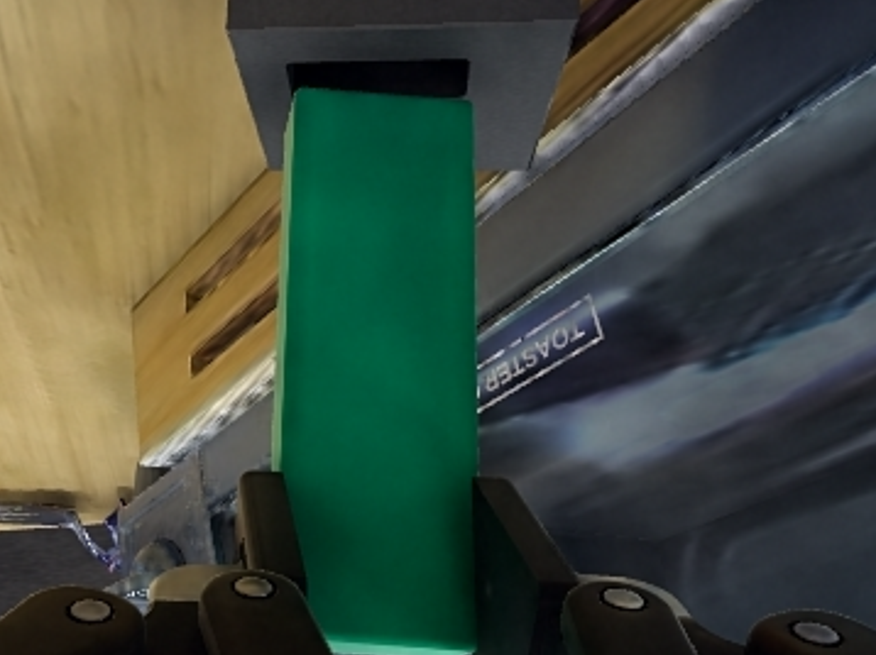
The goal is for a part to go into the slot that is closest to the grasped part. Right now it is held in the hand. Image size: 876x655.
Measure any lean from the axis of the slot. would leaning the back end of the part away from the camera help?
yes

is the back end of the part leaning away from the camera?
no

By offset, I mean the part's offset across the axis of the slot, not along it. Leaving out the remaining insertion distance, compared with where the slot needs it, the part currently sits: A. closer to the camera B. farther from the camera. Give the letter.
A

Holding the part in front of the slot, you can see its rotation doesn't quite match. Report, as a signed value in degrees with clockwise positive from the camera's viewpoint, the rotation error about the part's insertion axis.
+13 degrees

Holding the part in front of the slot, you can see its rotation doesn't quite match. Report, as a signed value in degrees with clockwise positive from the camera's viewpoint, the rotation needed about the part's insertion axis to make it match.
-13 degrees

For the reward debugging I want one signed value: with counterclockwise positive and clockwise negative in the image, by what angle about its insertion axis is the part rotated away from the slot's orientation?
-13°

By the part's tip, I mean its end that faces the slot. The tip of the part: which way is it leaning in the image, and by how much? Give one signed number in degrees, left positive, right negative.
2°

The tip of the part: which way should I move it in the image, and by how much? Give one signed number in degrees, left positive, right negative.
-2°
